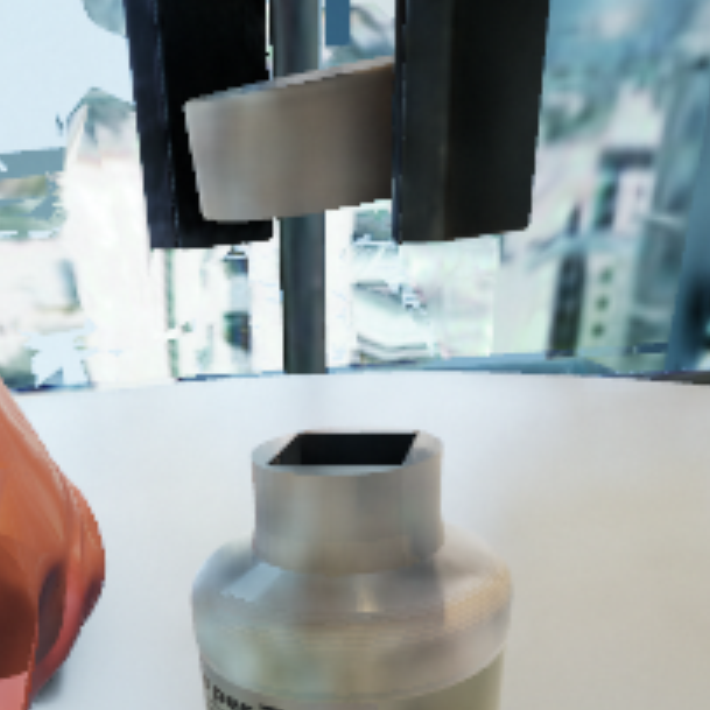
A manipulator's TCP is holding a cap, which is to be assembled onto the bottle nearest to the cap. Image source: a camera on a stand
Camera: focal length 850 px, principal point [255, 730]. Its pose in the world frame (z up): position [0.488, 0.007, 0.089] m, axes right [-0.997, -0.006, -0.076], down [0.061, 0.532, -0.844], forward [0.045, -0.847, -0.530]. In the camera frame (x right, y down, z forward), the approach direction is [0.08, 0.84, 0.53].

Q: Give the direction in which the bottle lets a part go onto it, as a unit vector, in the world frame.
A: [0.00, 0.00, -1.00]

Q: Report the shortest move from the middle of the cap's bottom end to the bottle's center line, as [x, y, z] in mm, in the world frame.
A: [0.1, -0.5, 0.0]

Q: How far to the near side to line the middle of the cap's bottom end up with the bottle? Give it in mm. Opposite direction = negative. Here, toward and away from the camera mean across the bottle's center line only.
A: 0

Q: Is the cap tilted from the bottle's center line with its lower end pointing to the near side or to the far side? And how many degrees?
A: 7° to the far side

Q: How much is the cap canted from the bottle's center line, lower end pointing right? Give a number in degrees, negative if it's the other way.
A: 5

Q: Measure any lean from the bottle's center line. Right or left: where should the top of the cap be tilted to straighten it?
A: right

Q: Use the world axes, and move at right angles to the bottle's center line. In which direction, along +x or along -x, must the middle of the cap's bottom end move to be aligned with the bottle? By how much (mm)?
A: 0 mm

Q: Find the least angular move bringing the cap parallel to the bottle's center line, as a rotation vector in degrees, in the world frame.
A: [6, -5, 0]
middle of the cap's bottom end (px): [341, 186]
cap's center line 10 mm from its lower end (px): [333, 98]
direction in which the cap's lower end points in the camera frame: [0.16, 0.77, 0.61]
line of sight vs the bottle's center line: 76°
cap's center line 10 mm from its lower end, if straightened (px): [339, 97]
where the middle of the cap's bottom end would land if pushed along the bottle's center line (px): [346, 448]
